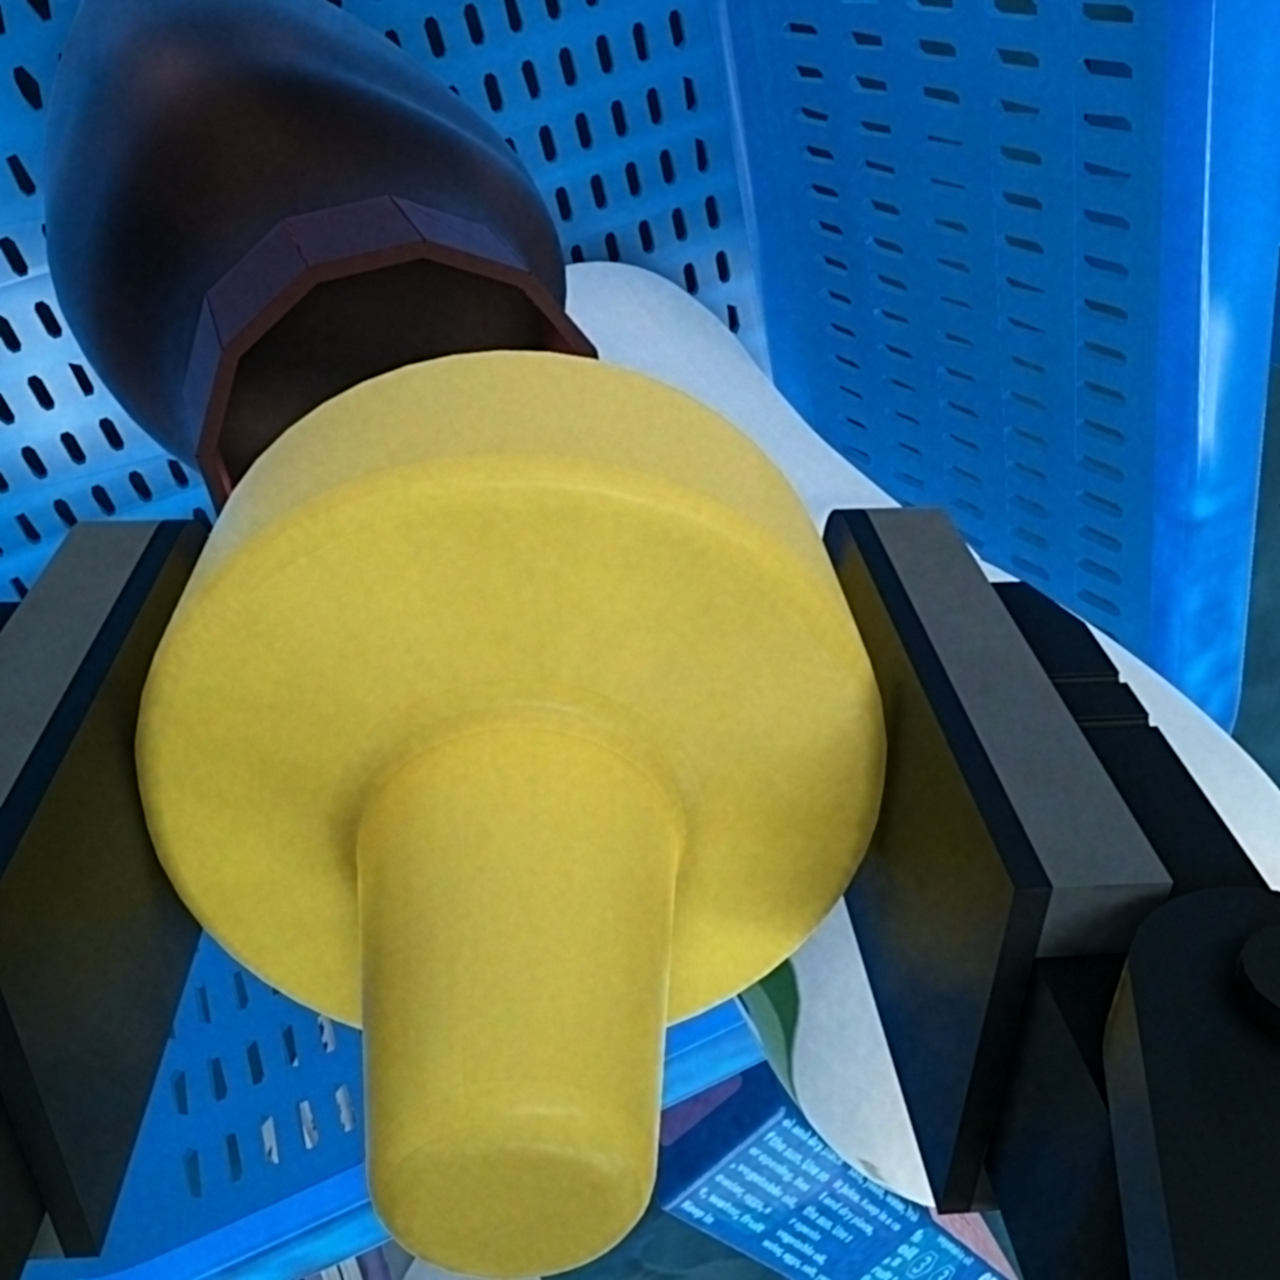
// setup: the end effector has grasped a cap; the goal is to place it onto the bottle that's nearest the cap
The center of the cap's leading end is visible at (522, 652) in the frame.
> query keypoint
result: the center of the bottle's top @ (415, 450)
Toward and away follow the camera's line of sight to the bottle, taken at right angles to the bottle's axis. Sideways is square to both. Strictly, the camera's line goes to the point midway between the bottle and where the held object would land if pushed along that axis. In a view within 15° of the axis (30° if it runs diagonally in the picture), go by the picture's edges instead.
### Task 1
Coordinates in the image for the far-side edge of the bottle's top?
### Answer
(496, 602)
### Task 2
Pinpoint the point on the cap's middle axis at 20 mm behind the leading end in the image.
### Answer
(518, 862)
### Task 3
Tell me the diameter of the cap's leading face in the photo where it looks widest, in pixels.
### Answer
639
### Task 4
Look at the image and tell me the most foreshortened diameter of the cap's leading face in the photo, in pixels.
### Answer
536
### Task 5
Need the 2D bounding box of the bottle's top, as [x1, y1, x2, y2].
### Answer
[199, 240, 611, 625]
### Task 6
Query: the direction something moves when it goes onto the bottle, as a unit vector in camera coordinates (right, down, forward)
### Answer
[-0.35, -0.52, 0.78]
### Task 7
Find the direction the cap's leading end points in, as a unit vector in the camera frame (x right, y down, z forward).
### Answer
[-0.07, -0.54, 0.84]
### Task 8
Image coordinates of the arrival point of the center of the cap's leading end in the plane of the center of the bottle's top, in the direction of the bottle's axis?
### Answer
(414, 450)
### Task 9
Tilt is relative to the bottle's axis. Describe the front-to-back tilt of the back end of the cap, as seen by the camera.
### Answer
Leaning toward the camera
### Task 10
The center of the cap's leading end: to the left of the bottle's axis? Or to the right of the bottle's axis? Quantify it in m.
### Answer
0.000 m
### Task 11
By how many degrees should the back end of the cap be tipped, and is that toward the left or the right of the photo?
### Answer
15°, toward the right.
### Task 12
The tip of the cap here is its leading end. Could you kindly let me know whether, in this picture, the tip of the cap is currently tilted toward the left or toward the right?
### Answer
The tip is tilted toward the right.
